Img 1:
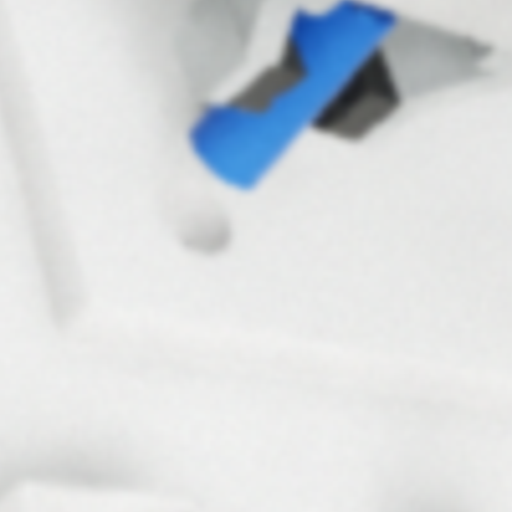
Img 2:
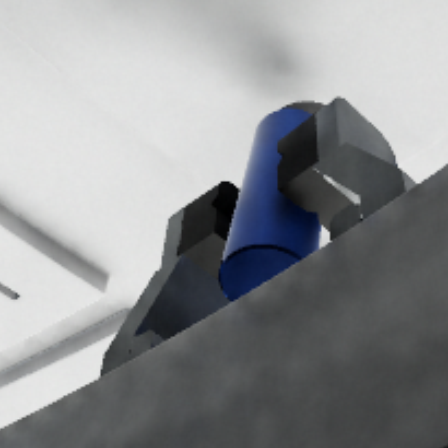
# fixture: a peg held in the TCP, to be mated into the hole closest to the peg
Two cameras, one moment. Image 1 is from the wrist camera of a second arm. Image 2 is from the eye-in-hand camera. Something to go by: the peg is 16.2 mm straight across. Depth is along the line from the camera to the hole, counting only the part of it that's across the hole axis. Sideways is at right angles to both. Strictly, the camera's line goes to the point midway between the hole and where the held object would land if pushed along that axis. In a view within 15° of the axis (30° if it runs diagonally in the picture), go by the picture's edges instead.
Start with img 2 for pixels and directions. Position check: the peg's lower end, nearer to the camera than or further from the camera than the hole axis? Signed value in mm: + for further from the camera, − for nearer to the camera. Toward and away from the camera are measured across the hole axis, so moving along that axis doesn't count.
-6
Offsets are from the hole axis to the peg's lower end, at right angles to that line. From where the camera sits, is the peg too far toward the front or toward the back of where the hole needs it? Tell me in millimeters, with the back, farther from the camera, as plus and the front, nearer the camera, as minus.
-6 mm
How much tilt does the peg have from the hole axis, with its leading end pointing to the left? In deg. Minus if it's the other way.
-4.6
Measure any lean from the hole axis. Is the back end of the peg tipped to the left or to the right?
left
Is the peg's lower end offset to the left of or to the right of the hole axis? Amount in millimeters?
left, 3 mm
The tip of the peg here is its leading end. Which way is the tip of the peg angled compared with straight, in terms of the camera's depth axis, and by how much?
Away from the camera, 12.6°
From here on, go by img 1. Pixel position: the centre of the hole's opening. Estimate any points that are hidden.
(195, 214)
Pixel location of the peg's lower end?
(223, 157)
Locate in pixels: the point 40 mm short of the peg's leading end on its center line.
(336, 21)
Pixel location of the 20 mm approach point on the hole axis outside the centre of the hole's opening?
(251, 167)
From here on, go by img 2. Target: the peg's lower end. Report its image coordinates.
(291, 139)
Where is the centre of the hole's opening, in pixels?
(306, 128)
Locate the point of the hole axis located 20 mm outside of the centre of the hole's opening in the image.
(307, 190)
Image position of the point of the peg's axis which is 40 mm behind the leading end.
(272, 251)
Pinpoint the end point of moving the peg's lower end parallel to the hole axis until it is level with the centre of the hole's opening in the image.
(291, 108)
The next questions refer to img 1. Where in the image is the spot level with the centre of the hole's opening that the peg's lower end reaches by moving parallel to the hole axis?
(194, 182)
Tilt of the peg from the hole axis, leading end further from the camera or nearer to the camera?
nearer
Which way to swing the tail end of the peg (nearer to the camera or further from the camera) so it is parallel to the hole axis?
nearer
